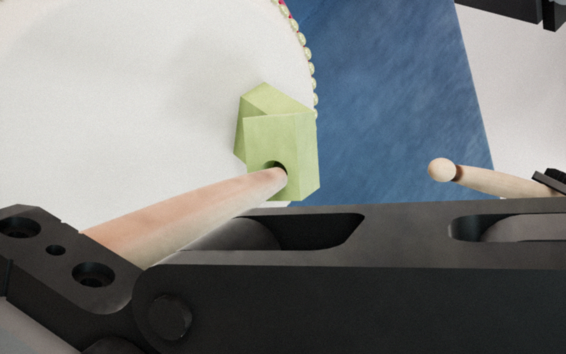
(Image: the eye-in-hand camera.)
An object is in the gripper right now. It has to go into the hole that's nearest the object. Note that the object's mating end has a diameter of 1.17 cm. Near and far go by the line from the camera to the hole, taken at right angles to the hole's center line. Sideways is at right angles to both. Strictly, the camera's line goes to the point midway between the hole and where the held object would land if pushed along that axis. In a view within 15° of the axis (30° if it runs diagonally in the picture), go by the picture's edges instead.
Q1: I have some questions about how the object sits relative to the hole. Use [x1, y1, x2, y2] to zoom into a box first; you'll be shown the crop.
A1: [230, 130, 340, 240]
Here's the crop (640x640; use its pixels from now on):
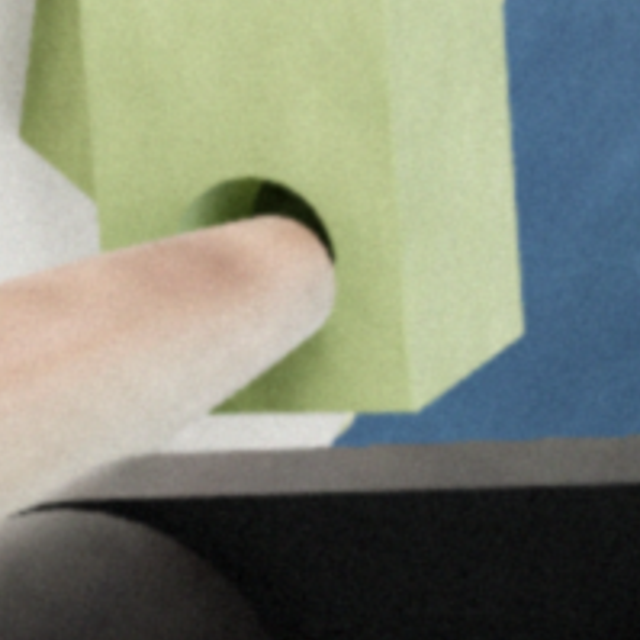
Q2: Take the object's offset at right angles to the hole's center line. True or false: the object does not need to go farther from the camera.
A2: False
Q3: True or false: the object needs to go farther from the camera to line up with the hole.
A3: True
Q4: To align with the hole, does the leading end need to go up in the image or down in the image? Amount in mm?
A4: 2 mm up
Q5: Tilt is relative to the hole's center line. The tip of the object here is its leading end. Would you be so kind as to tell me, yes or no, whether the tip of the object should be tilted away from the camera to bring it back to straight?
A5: Yes
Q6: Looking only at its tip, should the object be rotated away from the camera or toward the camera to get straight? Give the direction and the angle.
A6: Away from the camera, 6.5°
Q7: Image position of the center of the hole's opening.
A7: (252, 262)
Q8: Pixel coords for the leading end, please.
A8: (284, 276)
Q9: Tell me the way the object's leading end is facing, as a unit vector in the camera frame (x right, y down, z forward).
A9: [0.41, -0.19, 0.89]
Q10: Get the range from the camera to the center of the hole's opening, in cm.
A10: 20.9 cm
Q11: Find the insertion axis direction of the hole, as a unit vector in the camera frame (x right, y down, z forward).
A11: [0.31, -0.16, 0.94]
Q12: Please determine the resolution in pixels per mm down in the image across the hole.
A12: 13.8
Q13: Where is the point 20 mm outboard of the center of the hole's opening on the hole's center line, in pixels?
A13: (152, 309)
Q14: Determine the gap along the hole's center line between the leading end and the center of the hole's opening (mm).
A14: 2
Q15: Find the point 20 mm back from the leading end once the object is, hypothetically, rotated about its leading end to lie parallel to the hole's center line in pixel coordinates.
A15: (186, 325)
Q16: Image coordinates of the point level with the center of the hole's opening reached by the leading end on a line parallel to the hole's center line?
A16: (295, 271)
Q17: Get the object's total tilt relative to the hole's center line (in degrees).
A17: 6.6
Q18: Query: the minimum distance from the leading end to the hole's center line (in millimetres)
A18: 3
